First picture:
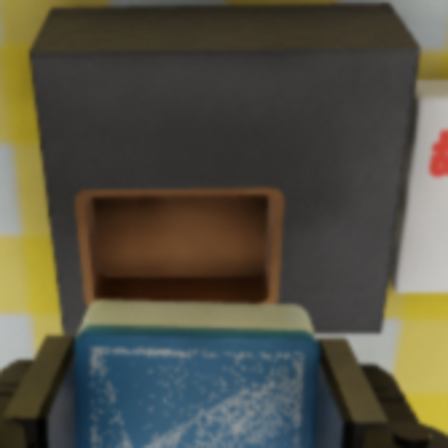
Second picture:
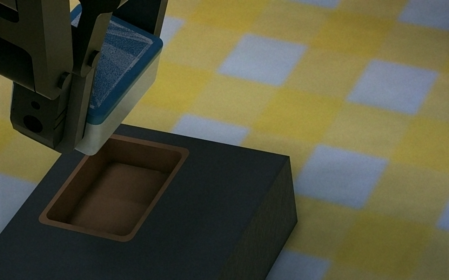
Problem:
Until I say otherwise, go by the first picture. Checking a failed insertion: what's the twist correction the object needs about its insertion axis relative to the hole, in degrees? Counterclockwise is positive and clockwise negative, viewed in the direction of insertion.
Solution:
2°

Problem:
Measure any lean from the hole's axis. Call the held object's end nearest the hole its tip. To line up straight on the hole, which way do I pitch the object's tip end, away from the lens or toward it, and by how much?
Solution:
Toward the lens, 19°

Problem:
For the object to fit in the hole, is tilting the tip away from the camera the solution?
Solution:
No

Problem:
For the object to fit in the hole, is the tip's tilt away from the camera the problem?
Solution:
Yes

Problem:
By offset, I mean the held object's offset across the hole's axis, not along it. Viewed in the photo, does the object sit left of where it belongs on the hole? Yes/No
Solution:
No

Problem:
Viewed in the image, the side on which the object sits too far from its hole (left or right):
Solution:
Right

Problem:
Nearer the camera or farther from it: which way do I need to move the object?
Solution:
Nearer the camera.

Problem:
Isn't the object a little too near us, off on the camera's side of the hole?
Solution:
No

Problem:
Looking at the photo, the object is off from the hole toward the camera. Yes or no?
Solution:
No
